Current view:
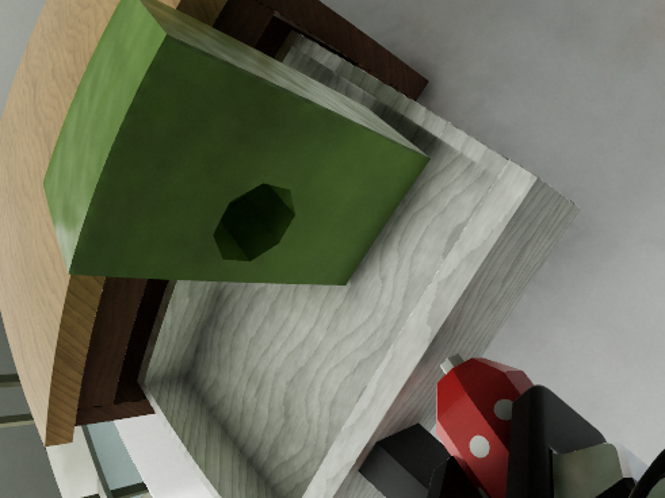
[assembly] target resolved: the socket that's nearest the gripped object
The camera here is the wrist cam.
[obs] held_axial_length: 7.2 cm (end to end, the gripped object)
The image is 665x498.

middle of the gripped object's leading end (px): (449, 360)
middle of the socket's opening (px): (255, 224)
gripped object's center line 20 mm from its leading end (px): (500, 431)
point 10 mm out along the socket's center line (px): (275, 249)
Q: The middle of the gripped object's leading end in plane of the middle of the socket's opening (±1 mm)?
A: no
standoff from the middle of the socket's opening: 55.5 mm
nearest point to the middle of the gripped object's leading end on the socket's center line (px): (398, 387)
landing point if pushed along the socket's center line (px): (310, 218)
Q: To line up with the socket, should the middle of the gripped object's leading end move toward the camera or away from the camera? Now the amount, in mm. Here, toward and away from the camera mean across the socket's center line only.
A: toward, 13.4 mm
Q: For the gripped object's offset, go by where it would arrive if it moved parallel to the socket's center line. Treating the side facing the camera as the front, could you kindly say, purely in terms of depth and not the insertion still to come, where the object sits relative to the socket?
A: Behind it
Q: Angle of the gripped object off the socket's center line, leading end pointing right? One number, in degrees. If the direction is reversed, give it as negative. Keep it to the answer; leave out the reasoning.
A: 11
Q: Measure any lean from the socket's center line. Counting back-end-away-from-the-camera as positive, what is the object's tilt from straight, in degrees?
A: -6 degrees
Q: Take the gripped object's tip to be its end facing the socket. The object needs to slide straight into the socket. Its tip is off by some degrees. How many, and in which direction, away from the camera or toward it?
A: 6 degrees, away from the camera.
